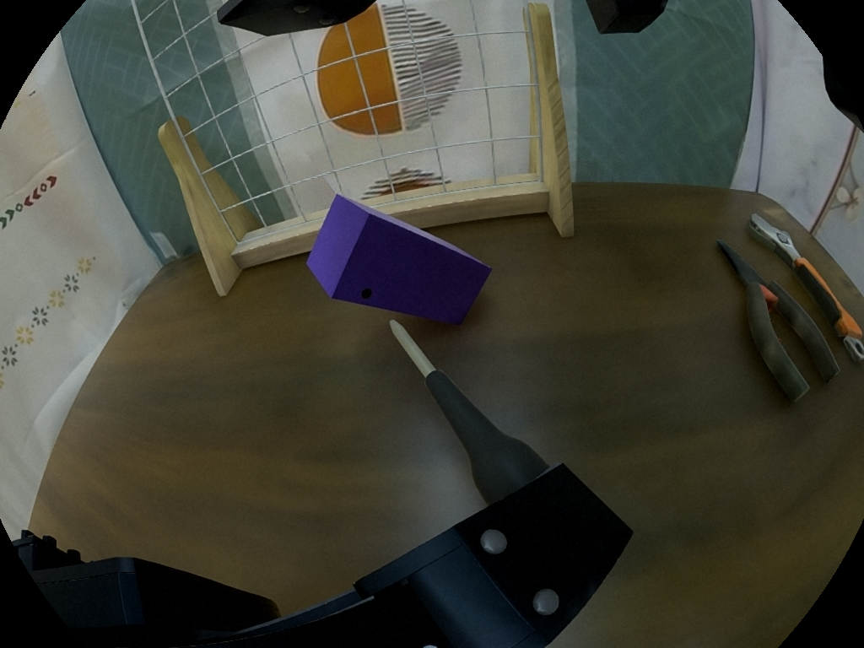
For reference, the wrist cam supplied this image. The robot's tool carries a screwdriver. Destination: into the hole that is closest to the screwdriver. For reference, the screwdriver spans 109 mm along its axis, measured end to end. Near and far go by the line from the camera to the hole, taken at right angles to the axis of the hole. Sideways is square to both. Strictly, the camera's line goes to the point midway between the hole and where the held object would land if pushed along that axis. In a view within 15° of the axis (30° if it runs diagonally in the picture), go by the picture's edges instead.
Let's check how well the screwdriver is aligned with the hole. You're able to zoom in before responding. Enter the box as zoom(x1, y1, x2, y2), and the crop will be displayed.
zoom(350, 260, 460, 370)
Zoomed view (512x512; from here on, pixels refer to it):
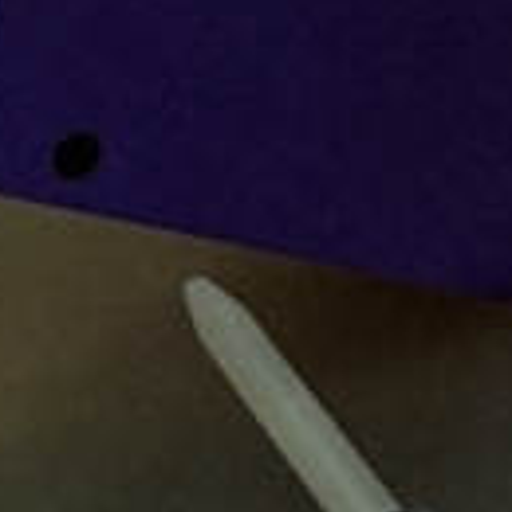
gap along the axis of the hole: 28 mm
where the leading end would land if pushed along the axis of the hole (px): (63, 146)
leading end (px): (195, 287)

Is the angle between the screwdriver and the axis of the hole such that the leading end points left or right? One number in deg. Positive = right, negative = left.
4

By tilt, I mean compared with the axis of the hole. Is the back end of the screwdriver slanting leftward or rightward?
It slants leftward.
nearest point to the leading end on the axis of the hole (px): (209, 298)

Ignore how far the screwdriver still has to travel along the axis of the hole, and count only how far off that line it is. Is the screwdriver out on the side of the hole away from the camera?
No
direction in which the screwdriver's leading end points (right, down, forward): [-0.50, -0.56, 0.66]
